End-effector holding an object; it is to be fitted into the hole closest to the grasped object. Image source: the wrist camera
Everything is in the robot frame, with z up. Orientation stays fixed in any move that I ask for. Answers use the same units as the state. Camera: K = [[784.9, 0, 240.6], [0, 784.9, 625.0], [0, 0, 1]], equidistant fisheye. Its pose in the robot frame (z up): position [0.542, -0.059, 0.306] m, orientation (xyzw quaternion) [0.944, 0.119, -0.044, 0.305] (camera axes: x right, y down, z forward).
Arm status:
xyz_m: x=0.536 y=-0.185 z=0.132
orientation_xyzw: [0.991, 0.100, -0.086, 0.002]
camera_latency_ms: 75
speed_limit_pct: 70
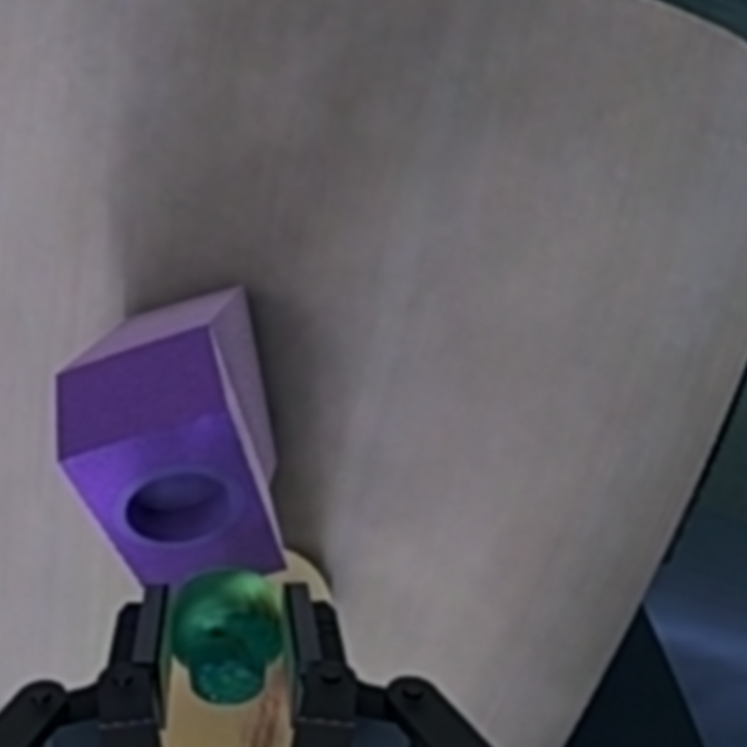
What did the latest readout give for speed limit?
70%
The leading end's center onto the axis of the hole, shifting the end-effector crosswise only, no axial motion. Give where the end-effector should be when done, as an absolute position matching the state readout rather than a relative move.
x=0.528 y=-0.187 z=0.135
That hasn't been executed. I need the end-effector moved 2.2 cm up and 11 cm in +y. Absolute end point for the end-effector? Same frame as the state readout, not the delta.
x=0.536 y=-0.075 z=0.154
